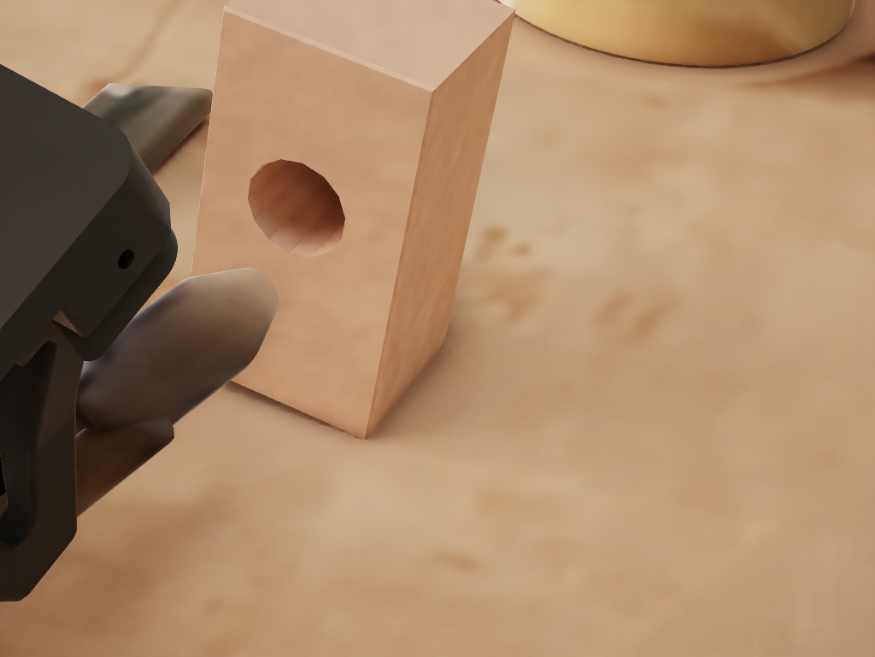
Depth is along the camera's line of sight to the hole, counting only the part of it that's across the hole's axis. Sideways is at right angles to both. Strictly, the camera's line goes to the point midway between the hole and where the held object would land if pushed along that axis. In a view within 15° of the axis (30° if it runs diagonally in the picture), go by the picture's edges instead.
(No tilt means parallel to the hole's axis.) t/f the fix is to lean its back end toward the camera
true

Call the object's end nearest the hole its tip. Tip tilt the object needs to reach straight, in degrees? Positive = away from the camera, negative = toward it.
+17°

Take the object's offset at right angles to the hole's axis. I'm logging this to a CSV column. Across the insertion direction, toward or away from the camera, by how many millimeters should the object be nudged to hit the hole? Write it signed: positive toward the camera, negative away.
-7.4
